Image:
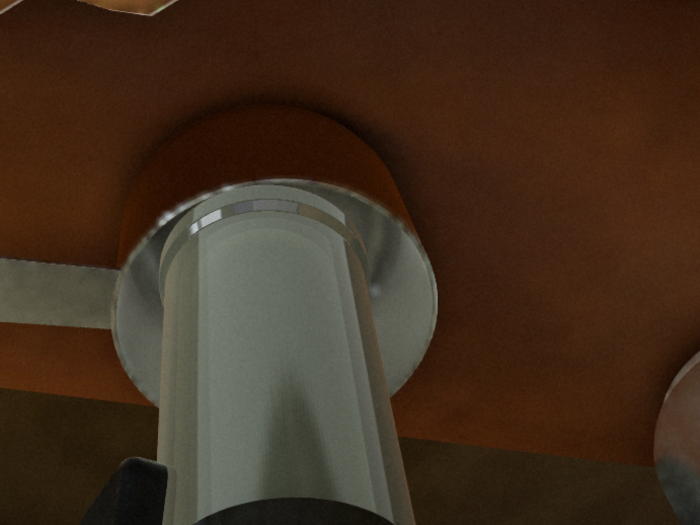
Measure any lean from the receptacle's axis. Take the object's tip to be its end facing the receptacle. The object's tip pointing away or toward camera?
toward
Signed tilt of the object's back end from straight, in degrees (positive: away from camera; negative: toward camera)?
+4°
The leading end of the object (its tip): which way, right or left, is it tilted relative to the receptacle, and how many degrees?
Right, 2°
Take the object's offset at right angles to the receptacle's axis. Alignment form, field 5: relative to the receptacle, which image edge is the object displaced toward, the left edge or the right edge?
Left edge
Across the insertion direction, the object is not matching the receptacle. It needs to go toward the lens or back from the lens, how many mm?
Back from the lens, 11.6 mm.
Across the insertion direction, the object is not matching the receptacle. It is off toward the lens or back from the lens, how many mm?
Toward the lens, 11.6 mm.
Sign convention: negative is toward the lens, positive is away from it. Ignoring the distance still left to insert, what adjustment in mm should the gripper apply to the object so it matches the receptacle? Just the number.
11.6
